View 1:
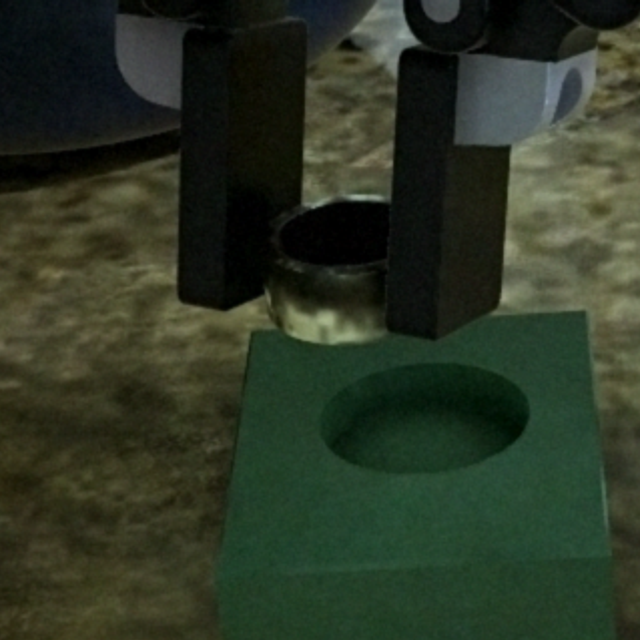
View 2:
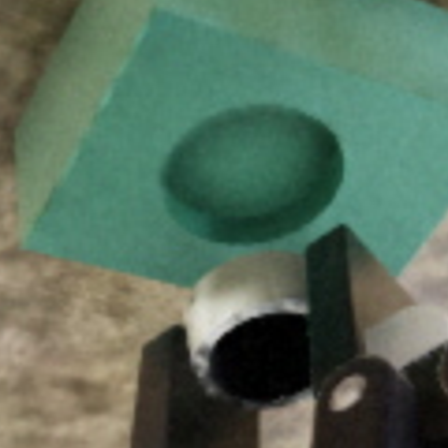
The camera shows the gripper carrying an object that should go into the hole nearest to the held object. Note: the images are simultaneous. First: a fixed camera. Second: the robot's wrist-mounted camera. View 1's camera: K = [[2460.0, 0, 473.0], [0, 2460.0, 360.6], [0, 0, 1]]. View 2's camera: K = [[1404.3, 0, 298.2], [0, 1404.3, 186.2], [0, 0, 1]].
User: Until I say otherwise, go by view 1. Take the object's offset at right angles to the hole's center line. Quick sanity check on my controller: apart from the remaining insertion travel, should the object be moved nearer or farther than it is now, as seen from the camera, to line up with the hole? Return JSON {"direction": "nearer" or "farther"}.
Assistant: {"direction": "farther"}
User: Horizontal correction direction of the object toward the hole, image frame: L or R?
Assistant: R
